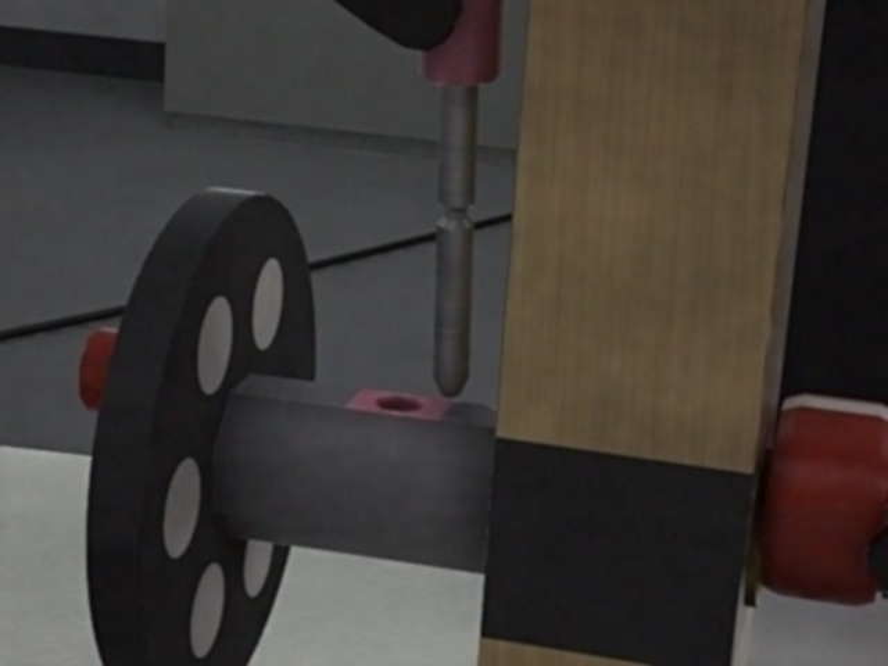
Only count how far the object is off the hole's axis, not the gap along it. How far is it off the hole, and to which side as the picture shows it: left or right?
8.4 mm to the right
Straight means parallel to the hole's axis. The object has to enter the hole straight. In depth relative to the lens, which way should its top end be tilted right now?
Away from the lens
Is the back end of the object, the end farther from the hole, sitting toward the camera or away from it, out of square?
Toward the camera
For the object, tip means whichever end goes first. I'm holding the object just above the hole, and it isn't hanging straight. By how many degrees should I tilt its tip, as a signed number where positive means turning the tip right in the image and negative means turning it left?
-2°
